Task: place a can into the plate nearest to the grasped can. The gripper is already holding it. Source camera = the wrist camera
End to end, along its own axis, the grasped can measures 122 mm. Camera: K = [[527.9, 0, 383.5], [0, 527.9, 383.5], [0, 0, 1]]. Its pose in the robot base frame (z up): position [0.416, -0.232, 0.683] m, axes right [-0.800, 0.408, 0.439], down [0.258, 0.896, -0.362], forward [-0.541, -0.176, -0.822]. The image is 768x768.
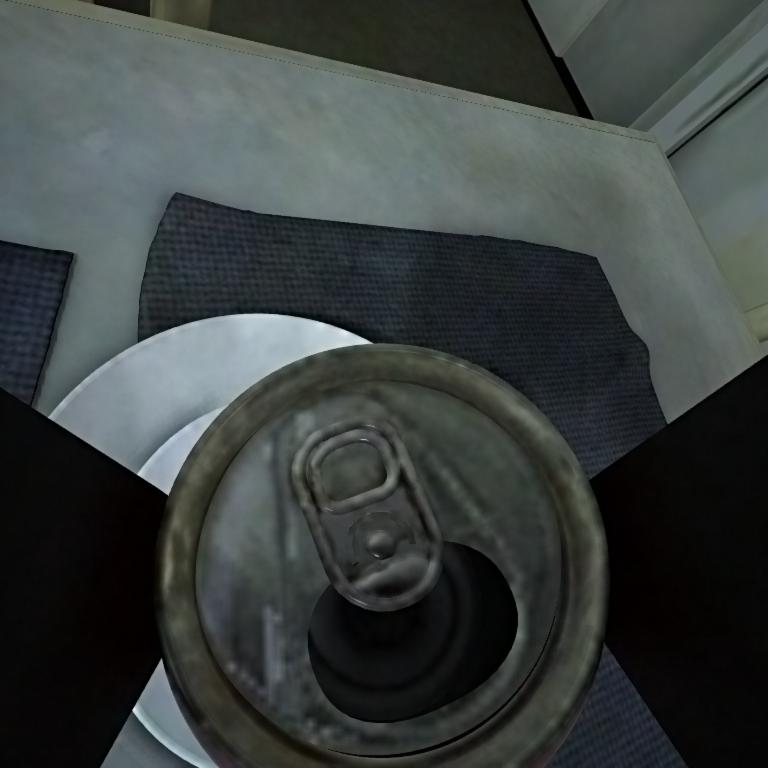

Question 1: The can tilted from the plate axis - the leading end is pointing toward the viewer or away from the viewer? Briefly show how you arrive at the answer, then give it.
Leading end at (380, 603)
50 mm back along its center line: (380, 589)
If it were straight, that would be at (467, 598)
The difference has a component of 73.1 px toward the viewer
At about 3.52 px/mm, that's 73.1 / 3.52 = 20.8 mm
Its back end leans asin(20.8 / 50) = 25° that way, so its leading end points away from the viewer
Final answer: away
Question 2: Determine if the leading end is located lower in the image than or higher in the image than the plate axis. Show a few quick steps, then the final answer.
Leading end at (380, 603), plate at (294, 543)
Gap along the axis ≈ 34.8 mm
Pushed straight in, it lands at (340, 604)
Its miss has a component of 69.5 px toward the bottom of the picture
Scale that way ≈ 2.76 px/mm
Offset = 69.5 / 2.76 = 25.2 mm
Final answer: lower
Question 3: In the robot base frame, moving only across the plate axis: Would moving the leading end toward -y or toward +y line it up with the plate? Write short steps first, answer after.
Move toward the bottom of the picture ≈ -25.2 mm, along [0.26, 0.96, 0.00]
Move away from the viewer ≈ -15.0 mm, along [-0.96, 0.26, 0.00]
y: -25.2 × 0.96 + -15.0 × 0.26 = -28.1 mm
Final answer: -y
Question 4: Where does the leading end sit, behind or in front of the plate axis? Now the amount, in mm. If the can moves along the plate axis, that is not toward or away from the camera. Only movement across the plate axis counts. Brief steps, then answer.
Leading end at (380, 603), plate at (294, 543)
Gap along the axis ≈ 34.8 mm
Pushed straight in, it lands at (340, 604)
Its miss has a component of 37.4 px away from the viewer
Scale that way ≈ 2.5 px/mm
Offset = 37.4 / 2.5 = 15.0 mm
Final answer: behind, 15.0 mm
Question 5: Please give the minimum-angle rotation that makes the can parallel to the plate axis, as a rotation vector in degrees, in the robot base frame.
[-14, -22, 0]
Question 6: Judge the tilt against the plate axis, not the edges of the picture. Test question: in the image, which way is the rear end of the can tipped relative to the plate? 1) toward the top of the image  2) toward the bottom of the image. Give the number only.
1
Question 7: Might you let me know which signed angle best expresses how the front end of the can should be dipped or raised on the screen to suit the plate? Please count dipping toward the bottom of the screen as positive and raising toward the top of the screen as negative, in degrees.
-7°
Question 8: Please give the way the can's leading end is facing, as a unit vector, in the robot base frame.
[-0.37, 0.23, -0.90]
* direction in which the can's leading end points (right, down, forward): [-0.01, 0.44, 0.90]
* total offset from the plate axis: 29.3 mm
